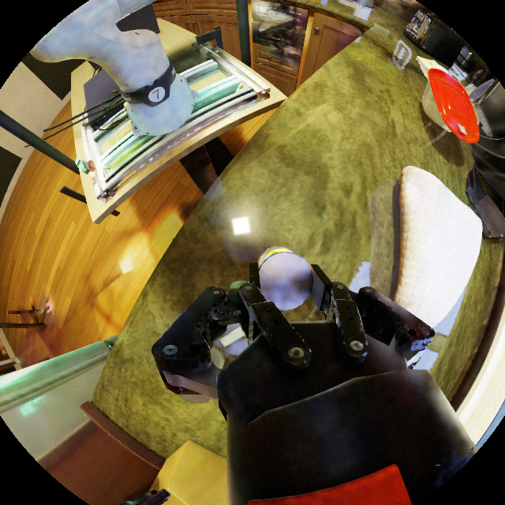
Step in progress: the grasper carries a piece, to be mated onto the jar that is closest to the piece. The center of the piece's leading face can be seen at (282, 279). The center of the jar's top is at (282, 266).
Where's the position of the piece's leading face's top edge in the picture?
(282, 251)
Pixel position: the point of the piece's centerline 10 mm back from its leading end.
(284, 280)
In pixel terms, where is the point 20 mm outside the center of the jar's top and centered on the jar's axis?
(284, 265)
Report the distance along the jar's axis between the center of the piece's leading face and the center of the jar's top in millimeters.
Unclear from nearly end-on: about 5 to 25 mm. A look from the side would help.
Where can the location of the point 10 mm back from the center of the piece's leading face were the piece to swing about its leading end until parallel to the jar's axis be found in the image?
(284, 280)
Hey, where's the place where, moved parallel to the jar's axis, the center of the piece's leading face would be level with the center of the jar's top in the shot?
(280, 279)
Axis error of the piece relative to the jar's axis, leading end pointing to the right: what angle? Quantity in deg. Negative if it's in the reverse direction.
-0.7
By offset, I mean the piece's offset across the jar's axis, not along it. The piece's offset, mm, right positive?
-2 mm
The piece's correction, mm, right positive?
2 mm
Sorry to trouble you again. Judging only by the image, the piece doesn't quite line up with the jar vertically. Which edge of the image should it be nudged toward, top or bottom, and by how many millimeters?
Top, 11 mm
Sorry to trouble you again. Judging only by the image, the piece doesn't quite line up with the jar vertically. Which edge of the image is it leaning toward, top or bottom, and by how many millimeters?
Bottom, 11 mm
